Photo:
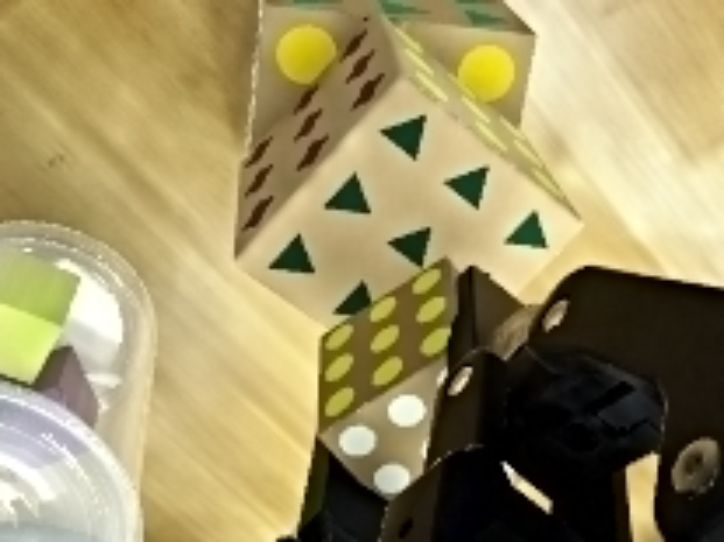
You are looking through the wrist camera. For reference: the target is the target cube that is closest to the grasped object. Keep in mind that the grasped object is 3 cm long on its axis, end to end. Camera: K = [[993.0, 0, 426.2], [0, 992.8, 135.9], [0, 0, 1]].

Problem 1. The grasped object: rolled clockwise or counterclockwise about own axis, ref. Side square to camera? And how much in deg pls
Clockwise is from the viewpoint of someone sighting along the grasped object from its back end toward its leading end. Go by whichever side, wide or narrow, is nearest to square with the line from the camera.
Counterclockwise, 27.3 deg
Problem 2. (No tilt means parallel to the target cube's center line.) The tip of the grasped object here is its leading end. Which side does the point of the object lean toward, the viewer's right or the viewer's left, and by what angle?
The viewer's right, 4.0°
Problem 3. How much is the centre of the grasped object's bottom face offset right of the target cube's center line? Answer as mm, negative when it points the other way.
-3.2
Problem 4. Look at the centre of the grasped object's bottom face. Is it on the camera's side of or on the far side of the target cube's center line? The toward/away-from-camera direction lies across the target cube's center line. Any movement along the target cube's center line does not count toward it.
Far side
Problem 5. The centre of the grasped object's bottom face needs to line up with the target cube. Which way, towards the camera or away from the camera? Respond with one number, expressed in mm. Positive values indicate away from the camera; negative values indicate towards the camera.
-10.7
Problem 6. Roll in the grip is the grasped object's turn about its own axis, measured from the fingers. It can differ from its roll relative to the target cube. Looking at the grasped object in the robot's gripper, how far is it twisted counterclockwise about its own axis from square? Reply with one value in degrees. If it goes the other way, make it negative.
-14.0
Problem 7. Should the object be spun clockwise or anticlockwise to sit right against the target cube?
anticlockwise
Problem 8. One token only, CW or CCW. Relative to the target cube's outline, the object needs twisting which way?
CCW
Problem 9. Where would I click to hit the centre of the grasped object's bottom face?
(425, 348)
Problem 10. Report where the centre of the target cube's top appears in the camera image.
(413, 245)
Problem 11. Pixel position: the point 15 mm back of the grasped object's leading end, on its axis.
(432, 395)
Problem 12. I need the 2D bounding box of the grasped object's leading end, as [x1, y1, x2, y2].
[318, 254, 529, 436]
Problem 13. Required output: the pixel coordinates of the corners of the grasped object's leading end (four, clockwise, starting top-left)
(318, 336), (446, 254), (529, 360), (406, 436)
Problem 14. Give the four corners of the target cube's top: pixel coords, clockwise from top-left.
(404, 73), (587, 226), (421, 396), (230, 265)
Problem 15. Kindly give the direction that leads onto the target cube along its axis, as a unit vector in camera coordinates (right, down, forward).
[-0.15, -0.35, 0.92]
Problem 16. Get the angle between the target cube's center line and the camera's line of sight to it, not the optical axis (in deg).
28.2 deg
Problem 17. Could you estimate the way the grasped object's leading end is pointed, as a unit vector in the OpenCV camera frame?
[-0.08, -0.37, 0.93]
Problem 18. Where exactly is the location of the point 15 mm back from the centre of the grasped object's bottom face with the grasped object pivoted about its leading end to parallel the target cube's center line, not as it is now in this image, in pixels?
(438, 394)
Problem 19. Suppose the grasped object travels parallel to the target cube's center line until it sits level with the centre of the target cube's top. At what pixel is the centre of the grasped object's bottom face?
(410, 292)
